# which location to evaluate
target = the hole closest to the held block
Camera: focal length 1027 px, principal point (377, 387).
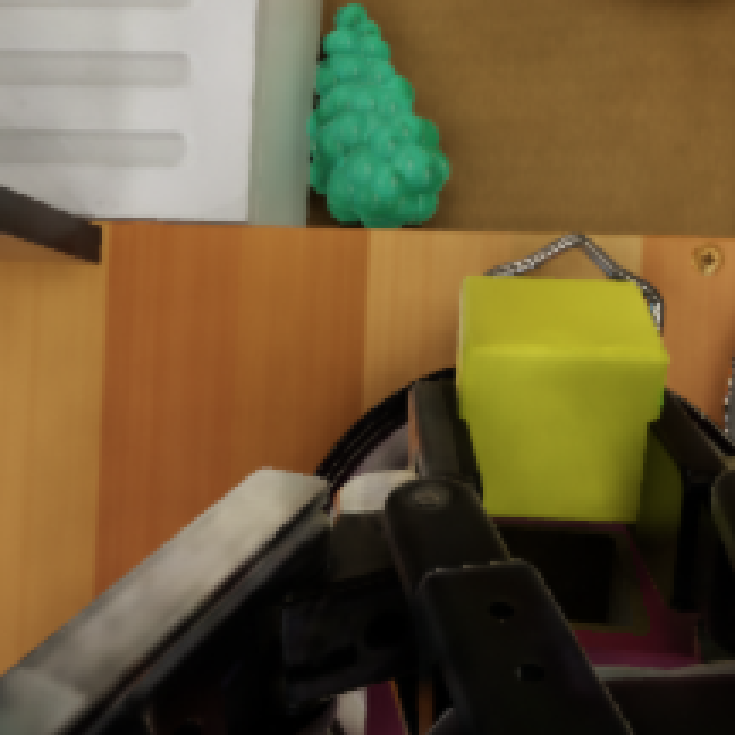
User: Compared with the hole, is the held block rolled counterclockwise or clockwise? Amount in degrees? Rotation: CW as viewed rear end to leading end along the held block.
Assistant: counterclockwise, 3 degrees

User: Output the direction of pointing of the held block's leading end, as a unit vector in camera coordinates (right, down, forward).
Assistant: [-0.02, 0.89, 0.45]

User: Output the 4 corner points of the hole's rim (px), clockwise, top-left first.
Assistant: (434, 522), (614, 535), (635, 627), (419, 609)

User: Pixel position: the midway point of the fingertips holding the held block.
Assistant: (532, 424)

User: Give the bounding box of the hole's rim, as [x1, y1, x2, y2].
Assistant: [419, 522, 635, 627]

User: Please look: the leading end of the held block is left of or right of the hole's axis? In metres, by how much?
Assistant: right, 0.001 m

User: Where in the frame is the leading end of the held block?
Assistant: (541, 472)

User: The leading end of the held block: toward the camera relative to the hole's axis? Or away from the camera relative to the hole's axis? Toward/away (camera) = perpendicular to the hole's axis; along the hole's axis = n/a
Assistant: away

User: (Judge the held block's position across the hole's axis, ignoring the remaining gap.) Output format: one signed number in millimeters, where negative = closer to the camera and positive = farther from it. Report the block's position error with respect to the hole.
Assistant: 8

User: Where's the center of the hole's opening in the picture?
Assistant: (524, 569)

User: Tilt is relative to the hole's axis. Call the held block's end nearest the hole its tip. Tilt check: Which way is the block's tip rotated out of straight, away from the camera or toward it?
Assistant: The tip is rotated 10° away from the camera.

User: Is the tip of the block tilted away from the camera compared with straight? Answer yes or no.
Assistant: yes

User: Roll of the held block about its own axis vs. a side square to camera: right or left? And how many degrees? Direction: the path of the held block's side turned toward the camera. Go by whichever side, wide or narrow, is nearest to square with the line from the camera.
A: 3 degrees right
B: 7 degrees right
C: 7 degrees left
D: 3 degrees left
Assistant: B

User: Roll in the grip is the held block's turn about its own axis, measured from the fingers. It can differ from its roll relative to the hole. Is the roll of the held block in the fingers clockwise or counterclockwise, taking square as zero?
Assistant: clockwise

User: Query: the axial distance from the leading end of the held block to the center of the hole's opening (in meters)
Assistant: 0.014 m

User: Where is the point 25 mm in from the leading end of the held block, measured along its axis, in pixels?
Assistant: (555, 334)

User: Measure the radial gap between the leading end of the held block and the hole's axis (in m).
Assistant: 0.008 m
